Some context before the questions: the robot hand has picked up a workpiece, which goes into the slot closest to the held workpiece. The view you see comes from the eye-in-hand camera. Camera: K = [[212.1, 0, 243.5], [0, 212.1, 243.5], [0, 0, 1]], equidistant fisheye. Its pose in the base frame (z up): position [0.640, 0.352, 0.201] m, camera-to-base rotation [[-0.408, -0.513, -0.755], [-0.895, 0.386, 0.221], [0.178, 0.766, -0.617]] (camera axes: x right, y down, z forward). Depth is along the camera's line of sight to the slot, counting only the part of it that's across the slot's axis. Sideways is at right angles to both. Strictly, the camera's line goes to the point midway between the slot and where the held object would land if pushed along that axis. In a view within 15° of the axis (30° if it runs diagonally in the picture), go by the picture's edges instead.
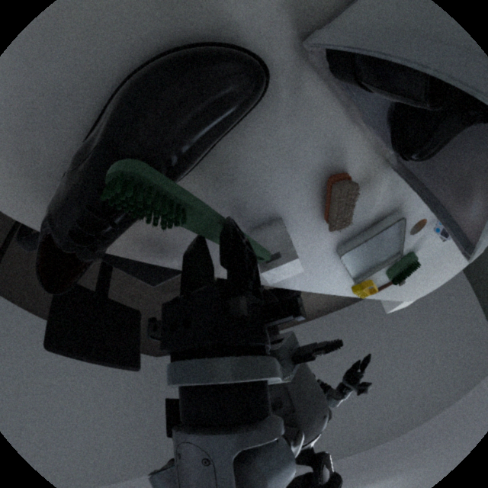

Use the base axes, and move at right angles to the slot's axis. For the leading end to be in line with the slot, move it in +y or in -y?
-y
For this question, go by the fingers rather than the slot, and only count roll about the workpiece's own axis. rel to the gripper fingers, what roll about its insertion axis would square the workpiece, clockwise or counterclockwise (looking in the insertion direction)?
counterclockwise
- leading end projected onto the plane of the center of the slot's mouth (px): [268, 262]
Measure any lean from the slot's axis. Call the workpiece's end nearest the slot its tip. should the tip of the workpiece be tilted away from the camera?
no
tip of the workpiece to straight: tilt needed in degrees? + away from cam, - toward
-8.7°
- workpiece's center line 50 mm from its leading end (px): [245, 247]
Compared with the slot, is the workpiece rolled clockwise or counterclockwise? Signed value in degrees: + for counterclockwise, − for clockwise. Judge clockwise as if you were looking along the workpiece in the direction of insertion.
-17.0
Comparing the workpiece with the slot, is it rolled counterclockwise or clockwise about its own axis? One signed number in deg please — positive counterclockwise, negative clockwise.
-17.0
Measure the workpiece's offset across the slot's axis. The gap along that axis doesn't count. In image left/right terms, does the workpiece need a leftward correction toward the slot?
No
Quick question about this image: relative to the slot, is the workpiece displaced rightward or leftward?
It's displaced leftward.
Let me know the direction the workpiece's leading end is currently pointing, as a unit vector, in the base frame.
[-0.97, -0.15, -0.19]
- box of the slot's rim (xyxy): [262, 251, 281, 264]
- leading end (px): [265, 258]
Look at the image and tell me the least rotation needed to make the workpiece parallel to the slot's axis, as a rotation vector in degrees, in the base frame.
[0, 11, -9]
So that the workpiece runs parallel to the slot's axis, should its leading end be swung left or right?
left
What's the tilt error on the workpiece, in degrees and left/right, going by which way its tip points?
11.1° right
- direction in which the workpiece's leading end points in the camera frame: [0.49, 0.29, 0.82]
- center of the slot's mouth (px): [272, 258]
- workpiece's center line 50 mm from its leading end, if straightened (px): [249, 236]
